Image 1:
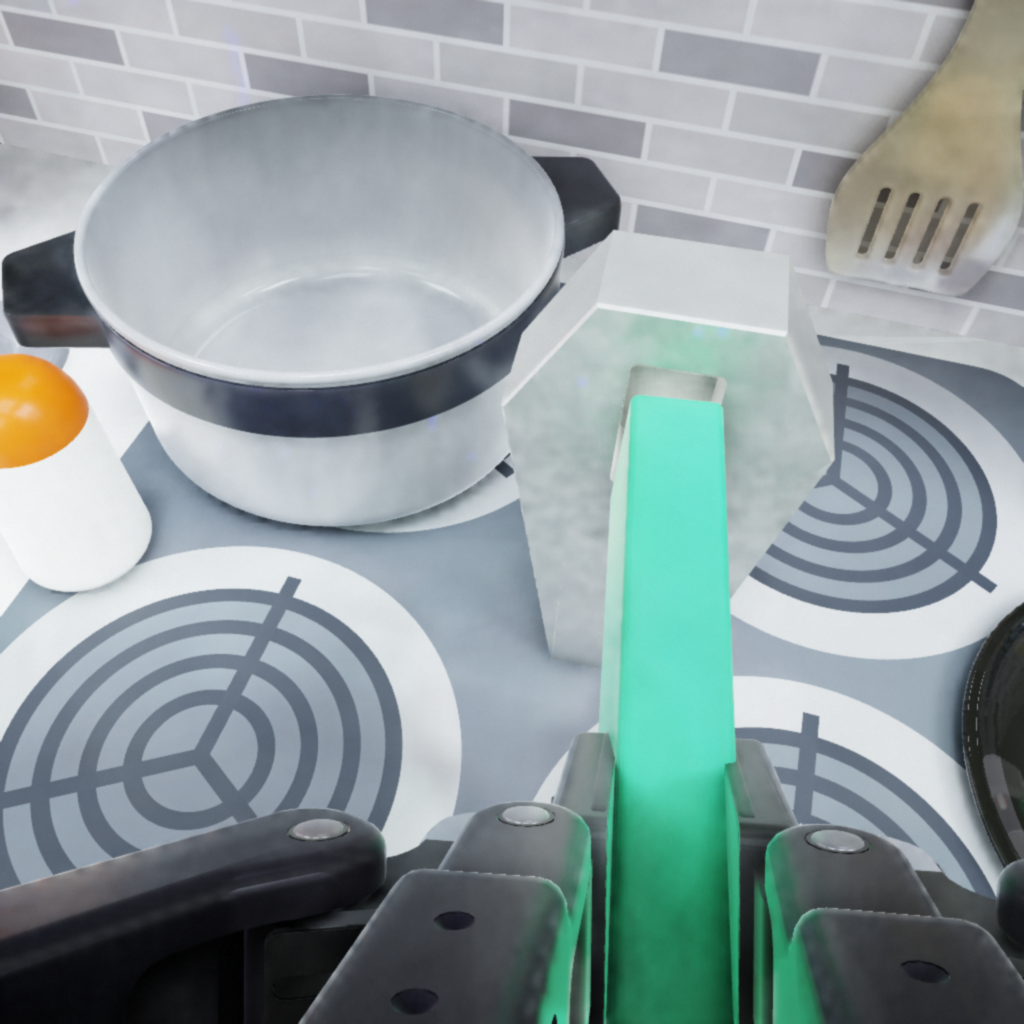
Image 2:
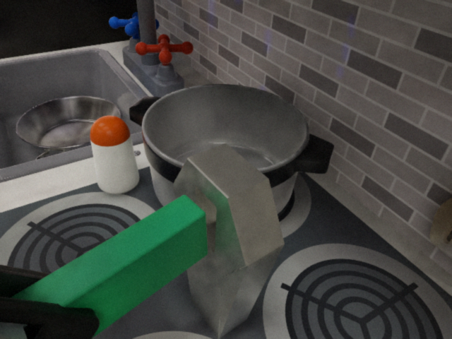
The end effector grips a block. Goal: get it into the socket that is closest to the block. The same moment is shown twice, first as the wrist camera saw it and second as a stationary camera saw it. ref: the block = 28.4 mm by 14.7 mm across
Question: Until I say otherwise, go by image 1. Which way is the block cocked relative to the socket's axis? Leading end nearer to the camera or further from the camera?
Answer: nearer
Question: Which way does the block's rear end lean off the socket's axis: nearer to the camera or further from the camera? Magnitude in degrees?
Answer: 4.2° further
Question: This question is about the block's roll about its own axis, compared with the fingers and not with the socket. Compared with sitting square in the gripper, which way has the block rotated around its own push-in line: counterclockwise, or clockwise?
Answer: It has rotated clockwise, by 9.4 degrees.
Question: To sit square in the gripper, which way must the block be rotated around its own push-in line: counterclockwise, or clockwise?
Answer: It must be rotated counterclockwise, by 9.4 degrees.
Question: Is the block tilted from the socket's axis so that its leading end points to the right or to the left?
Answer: left
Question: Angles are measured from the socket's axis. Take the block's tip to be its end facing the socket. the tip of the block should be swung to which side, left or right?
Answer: right
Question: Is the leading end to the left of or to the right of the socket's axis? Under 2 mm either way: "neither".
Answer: neither
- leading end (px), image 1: (663, 451)
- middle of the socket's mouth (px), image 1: (664, 434)
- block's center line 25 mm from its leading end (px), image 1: (661, 576)
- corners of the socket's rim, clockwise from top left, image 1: (630, 362), (728, 378), (694, 496), (609, 481)
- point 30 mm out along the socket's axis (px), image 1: (645, 573)
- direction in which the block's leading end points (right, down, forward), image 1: [0.10, -0.81, 0.57]
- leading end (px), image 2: (197, 224)
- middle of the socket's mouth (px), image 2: (205, 220)
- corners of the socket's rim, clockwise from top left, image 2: (195, 185), (216, 207), (214, 253), (195, 231)
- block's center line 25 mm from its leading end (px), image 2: (148, 257)
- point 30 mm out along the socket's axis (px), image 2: (142, 251)
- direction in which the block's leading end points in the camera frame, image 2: [0.75, -0.44, 0.50]
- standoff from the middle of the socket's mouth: 4.1 mm
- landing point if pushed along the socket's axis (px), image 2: (205, 220)
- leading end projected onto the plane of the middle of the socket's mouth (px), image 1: (665, 434)
